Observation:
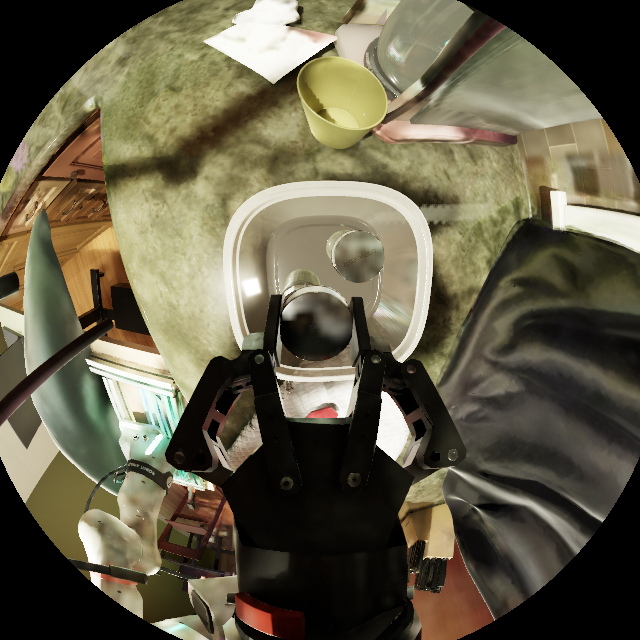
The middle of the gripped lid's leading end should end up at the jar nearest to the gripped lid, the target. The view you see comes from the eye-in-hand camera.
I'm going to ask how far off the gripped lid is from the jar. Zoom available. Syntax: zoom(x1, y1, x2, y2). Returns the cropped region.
zoom(240, 260, 410, 430)
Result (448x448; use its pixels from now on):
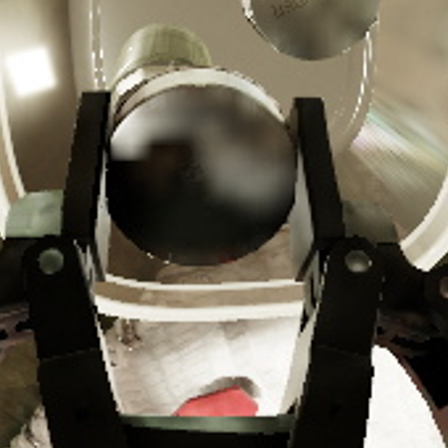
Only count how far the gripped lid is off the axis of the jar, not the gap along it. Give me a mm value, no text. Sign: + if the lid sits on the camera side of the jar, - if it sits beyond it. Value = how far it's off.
13.0
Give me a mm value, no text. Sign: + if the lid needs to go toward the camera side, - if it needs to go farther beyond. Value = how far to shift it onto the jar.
-13.0
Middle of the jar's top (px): (160, 128)
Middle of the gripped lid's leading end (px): (198, 157)
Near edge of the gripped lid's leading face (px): (199, 64)
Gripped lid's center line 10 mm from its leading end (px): (199, 174)
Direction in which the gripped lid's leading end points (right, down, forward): [-0.04, -0.35, 0.93]
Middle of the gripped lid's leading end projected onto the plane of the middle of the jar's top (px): (192, 90)
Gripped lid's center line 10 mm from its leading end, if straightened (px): (200, 175)
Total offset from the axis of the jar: 16.6 mm
